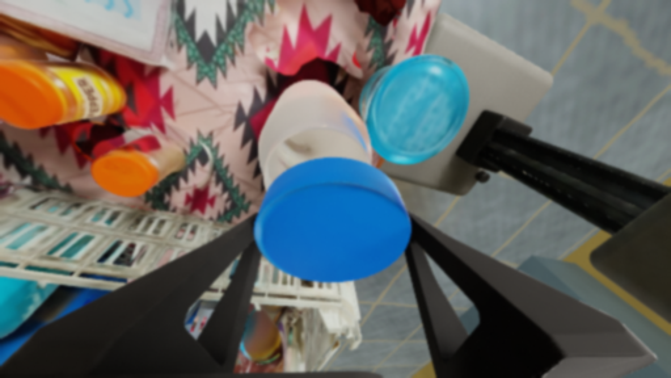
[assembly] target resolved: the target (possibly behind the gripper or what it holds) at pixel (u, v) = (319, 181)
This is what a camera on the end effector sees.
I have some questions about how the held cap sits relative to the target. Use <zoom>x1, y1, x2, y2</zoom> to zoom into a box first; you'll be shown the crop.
<zoom>220, 70, 450, 300</zoom>
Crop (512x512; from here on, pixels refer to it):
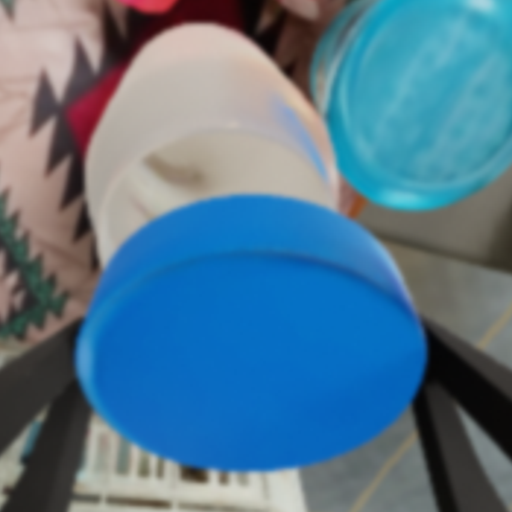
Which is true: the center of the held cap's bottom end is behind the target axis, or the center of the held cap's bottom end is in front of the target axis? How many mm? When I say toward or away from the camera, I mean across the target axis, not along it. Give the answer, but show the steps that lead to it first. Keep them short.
Leading end at (251, 328), target at (222, 247)
Gap along the axis ≈ 29.0 mm
Pushed straight on, it lands at (240, 267)
Its miss has a component of 21.9 px away from the viewer
Scale that way ≈ 2.78 px/mm
Offset = 21.9 / 2.78 = 7.9 mm
Answer: Behind, 7.9 mm
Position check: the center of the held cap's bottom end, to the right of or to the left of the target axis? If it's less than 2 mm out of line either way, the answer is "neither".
Right
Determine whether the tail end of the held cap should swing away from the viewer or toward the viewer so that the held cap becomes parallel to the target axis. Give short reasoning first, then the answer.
If it were straight, the held cap would be seen about 41° from end-on
It's seen about 45° from end-on
Its tail end leans 45 - 41 = 4° away from the viewer, so its leading end points toward the viewer
Answer: Toward
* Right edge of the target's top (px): (341, 229)
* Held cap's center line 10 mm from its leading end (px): (252, 358)
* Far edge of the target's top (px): (237, 337)
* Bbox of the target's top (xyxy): [96, 126, 340, 339]
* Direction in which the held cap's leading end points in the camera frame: [-0.02, -0.61, 0.79]
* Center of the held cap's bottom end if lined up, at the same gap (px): (230, 307)
